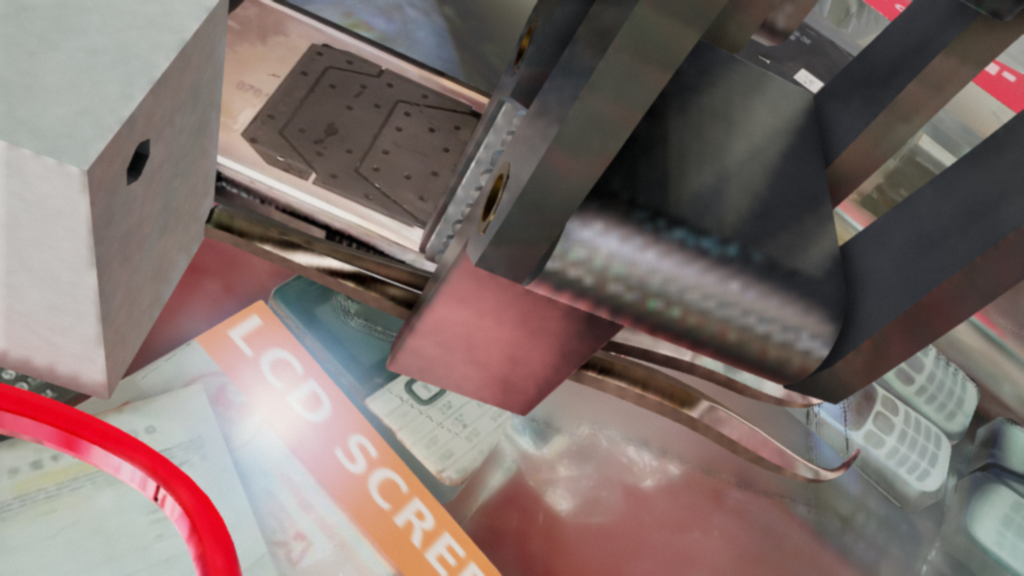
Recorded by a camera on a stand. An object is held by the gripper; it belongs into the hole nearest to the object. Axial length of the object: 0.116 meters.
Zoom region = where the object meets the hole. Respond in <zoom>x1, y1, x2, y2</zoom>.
<zoom>0, 10, 390, 400</zoom>
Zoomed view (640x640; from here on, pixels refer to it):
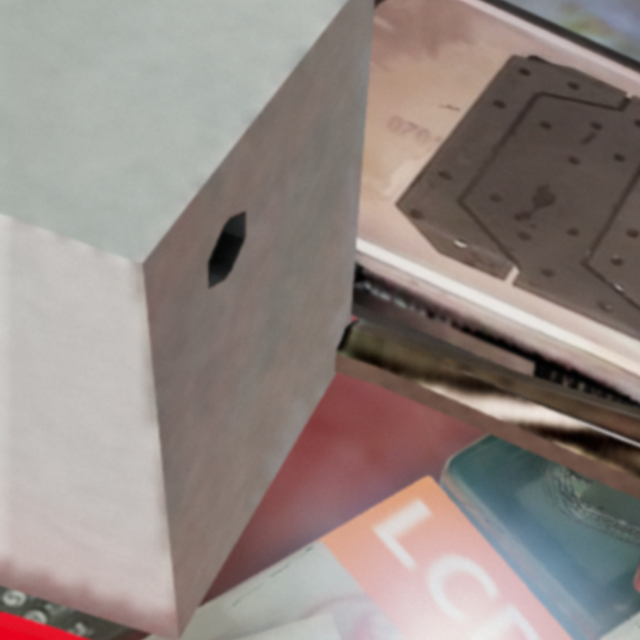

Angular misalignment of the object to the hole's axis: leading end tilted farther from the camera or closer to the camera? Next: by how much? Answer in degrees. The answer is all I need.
closer, 0.9°

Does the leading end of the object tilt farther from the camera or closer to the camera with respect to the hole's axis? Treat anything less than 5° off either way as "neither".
neither

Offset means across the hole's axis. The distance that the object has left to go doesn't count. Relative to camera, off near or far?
Near

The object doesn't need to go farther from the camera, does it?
Yes, it does.

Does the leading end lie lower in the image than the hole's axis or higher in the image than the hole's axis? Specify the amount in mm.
lower, 4.7 mm

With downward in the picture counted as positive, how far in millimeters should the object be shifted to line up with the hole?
-4.7 mm

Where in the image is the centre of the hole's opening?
(227, 249)

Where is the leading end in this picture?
(343, 343)

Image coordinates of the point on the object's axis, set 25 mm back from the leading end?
(599, 432)

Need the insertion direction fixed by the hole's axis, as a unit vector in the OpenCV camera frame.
[-0.93, -0.34, -0.14]

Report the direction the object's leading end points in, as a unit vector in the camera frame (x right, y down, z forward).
[-0.93, -0.33, -0.15]

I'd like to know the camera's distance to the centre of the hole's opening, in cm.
14.1 cm

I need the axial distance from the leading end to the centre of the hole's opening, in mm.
13.4 mm

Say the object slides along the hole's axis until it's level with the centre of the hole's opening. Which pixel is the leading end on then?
(201, 292)
